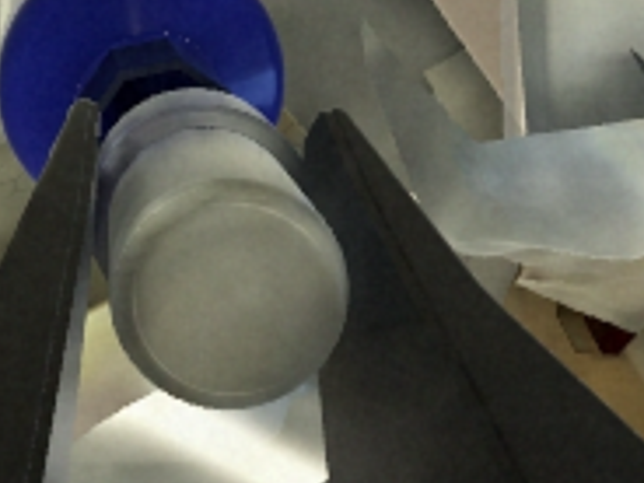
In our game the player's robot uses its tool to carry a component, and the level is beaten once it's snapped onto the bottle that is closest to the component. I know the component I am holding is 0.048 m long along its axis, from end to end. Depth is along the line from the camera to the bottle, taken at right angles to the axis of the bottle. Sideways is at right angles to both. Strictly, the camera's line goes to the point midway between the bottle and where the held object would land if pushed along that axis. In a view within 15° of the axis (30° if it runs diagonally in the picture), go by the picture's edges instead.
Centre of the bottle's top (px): [163, 136]
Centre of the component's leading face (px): [192, 190]
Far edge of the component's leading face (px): [233, 279]
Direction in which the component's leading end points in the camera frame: [-0.01, -0.20, 0.98]
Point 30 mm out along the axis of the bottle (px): [199, 216]
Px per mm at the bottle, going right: 6.7
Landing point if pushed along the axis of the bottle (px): [180, 164]
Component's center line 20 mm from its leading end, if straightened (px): [221, 251]
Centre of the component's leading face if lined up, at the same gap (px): [174, 160]

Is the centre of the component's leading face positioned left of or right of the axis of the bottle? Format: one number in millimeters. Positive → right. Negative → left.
0.6

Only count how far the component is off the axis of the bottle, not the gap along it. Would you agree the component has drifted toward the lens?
No

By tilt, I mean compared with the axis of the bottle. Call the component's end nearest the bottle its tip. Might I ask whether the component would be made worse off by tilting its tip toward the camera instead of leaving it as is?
No

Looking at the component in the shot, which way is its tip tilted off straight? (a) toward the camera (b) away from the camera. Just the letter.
b

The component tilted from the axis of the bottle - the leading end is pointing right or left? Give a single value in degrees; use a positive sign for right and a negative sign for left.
1
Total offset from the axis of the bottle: 5.3 mm
